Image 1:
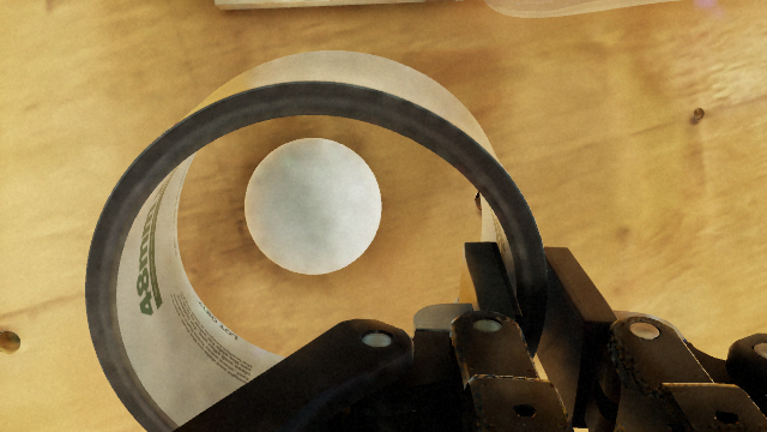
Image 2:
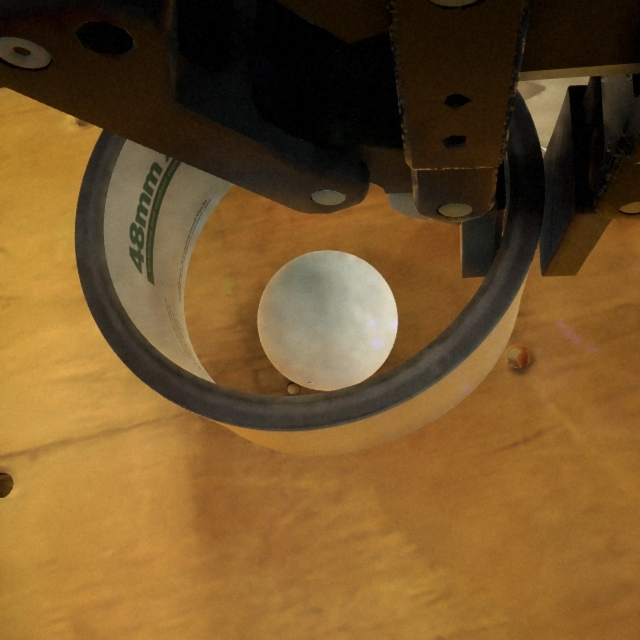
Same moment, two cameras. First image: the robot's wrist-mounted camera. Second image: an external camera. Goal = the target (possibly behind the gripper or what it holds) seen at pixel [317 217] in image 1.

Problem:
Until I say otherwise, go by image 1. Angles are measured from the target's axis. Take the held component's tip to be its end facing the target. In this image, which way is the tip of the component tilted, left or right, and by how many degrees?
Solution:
Right, 8 degrees
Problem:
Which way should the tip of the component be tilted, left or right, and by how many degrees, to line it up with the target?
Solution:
Left, 8 degrees
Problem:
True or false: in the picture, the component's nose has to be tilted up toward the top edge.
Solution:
False
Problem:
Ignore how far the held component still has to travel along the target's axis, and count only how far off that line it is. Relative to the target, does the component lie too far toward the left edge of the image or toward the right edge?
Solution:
It lies too far toward the right edge.
